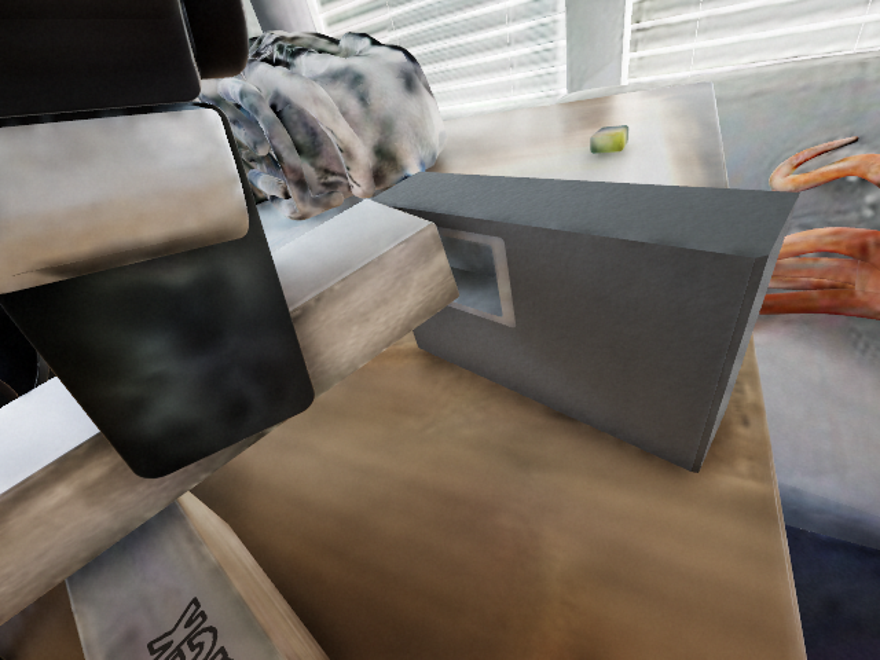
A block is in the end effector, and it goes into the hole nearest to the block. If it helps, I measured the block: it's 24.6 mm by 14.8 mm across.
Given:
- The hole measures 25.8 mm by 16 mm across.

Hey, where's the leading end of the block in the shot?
(411, 244)
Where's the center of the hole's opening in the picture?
(445, 270)
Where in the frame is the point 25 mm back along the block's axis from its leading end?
(293, 319)
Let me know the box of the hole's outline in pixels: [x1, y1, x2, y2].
[392, 226, 503, 317]
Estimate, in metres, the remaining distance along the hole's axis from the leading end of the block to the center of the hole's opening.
0.0052 m
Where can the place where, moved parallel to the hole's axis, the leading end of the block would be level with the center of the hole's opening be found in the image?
(430, 231)
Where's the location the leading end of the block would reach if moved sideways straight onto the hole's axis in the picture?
(428, 283)
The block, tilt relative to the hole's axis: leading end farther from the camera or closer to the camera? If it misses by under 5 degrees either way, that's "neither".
closer
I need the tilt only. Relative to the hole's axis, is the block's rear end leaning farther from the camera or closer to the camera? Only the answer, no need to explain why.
farther
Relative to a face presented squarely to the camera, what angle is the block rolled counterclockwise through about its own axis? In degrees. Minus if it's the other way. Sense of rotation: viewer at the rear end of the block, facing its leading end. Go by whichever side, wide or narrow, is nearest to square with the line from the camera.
-28
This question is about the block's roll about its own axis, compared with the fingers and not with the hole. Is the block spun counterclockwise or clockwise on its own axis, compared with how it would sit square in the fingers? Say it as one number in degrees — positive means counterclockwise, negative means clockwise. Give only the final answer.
3
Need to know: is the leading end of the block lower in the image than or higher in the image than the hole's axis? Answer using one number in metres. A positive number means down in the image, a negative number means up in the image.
-0.0079
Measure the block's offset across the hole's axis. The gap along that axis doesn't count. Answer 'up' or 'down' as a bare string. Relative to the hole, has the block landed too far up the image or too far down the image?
up
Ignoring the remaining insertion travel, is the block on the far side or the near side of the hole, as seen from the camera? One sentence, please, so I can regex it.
It is on the near side.
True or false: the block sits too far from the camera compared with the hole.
False
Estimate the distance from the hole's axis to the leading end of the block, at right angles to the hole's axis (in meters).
0.0086
